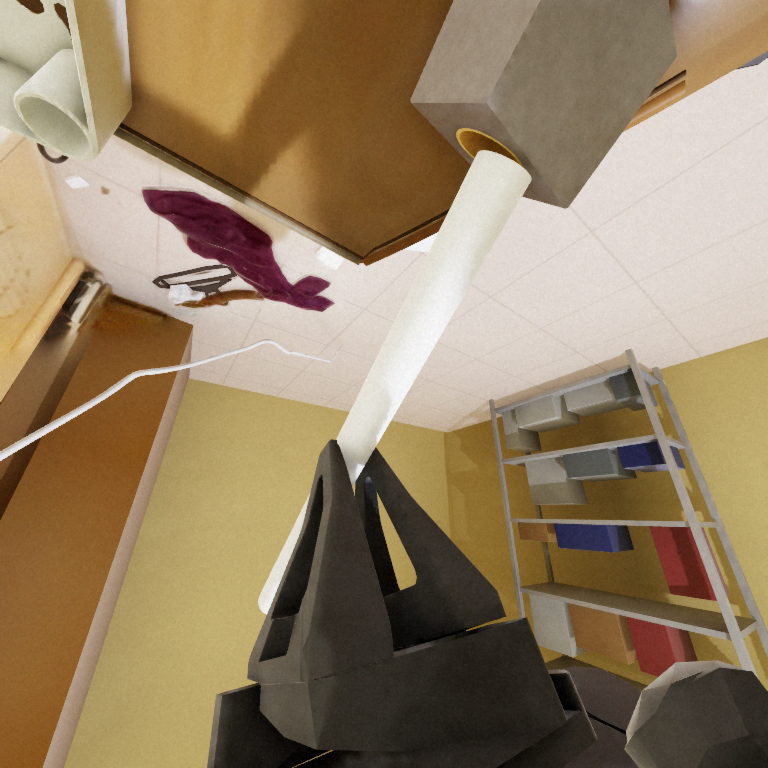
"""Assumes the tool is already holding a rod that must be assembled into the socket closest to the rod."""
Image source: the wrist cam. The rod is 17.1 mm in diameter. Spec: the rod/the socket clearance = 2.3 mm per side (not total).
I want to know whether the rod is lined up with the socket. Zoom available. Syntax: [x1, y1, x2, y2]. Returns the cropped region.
[360, 90, 650, 380]
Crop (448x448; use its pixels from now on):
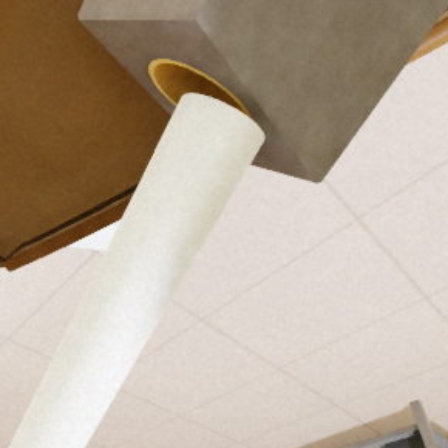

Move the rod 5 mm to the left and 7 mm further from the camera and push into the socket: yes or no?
No. Swing the rod's tail end 3 deg to the left, pivoting on its leading end. Then make that move, and guide it straight in.
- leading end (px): x=222, y=119
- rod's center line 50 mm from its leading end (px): x=93, y=359
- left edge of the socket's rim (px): x=153, y=70
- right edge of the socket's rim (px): x=247, y=130
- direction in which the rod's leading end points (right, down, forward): [0.42, -0.79, -0.44]
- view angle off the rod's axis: 76 deg
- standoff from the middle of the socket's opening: 3 mm
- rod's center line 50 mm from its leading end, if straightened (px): x=82, y=354
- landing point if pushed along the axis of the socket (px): x=231, y=103
